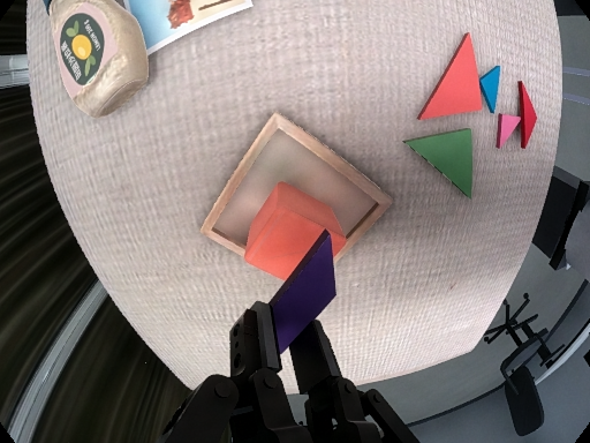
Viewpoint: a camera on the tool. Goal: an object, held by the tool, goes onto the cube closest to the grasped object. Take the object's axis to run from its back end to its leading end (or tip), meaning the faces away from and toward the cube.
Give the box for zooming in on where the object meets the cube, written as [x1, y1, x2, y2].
[180, 160, 410, 390]
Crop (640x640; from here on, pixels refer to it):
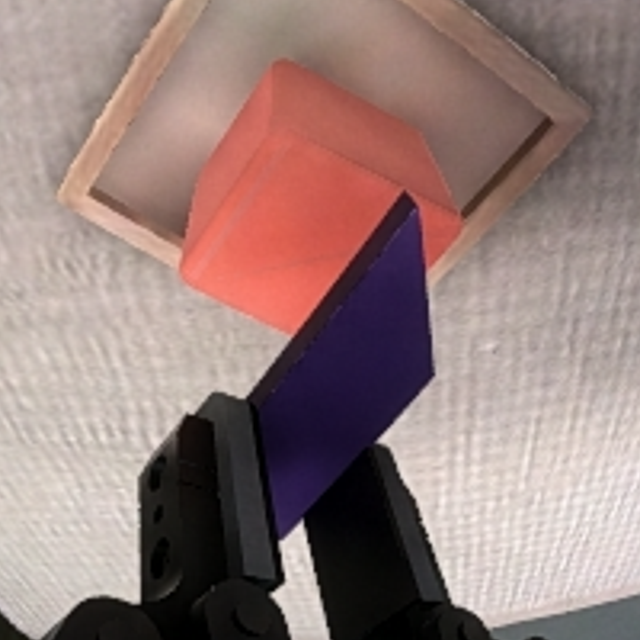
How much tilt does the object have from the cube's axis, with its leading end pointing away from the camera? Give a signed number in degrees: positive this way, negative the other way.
3
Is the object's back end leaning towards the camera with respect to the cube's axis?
yes
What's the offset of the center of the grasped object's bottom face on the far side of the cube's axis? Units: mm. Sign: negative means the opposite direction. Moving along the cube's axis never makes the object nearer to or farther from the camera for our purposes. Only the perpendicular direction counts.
-5.8
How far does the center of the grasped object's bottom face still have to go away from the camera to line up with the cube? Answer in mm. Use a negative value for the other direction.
5.8
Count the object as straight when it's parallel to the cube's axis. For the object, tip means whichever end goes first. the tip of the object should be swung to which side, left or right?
right
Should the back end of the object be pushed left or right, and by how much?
Left, 12°
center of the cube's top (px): (319, 258)
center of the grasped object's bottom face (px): (329, 385)
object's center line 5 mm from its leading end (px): (336, 404)
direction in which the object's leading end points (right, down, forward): [-0.23, -0.41, 0.88]
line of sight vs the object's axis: 45 degrees
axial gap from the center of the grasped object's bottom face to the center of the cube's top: 47.3 mm
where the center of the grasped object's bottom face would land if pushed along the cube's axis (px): (319, 238)
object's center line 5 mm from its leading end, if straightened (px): (331, 406)
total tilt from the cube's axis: 12 degrees
